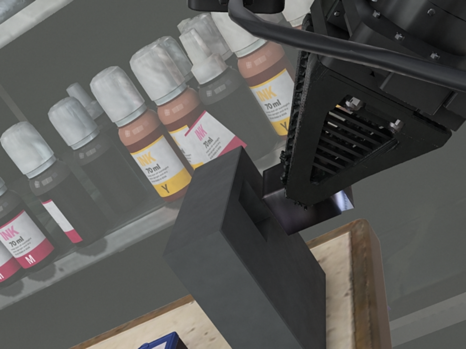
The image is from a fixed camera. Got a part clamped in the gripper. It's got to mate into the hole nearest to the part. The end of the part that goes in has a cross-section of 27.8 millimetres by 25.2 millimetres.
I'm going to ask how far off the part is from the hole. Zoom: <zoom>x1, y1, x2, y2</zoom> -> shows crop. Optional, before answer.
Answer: <zoom>200, 140, 330, 270</zoom>
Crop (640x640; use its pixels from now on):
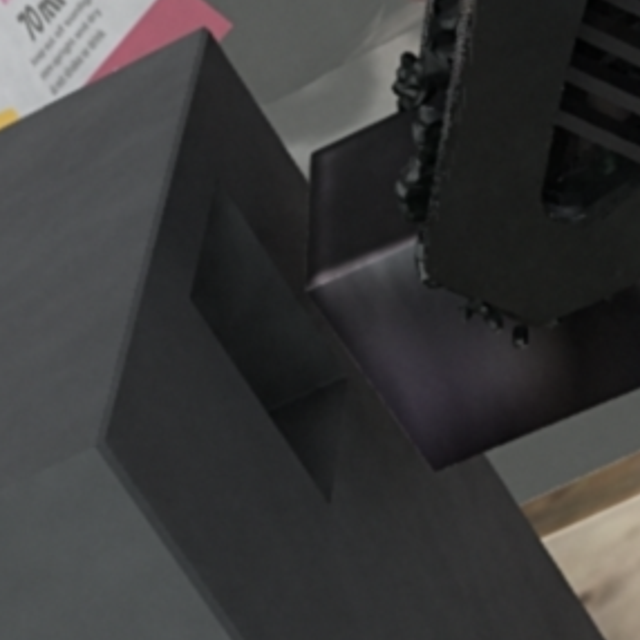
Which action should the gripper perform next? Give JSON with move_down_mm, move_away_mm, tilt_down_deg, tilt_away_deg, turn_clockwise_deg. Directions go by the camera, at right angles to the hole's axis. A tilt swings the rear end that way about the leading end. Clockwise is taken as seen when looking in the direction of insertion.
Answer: {"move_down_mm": -1.8, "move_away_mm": -0.9, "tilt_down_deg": -1, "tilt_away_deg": 0, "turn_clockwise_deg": 8}
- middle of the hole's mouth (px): (272, 338)
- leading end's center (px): (370, 312)
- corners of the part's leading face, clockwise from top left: (308, 152), (431, 331), (433, 475), (302, 290)
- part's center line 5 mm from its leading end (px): (411, 294)
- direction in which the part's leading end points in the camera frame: [-0.85, 0.39, 0.34]
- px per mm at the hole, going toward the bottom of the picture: 9.3
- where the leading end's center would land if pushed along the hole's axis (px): (281, 352)
